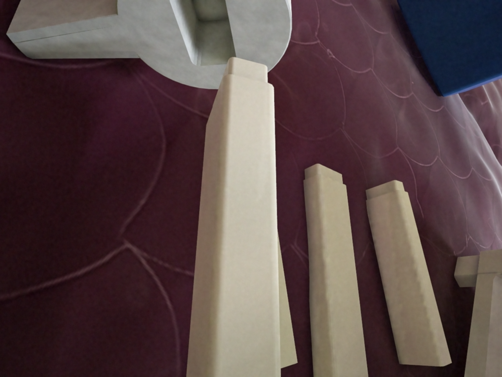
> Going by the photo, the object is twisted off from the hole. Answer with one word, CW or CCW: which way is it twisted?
CW

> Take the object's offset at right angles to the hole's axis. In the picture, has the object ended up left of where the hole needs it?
No

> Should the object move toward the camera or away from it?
toward
